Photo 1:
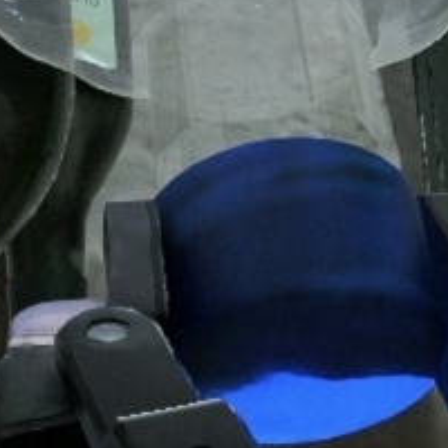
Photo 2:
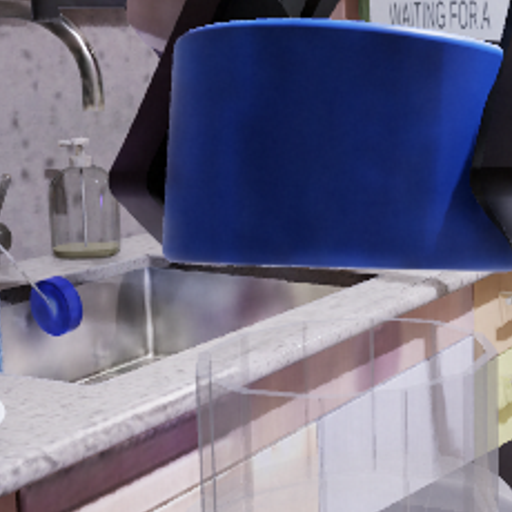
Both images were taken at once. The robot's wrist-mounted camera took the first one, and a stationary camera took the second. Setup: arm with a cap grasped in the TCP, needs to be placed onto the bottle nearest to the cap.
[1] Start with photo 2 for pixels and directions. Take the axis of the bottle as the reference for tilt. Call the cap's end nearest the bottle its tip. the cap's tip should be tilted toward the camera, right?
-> no

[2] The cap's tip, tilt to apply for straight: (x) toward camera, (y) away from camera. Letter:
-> y

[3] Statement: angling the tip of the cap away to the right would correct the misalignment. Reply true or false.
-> true
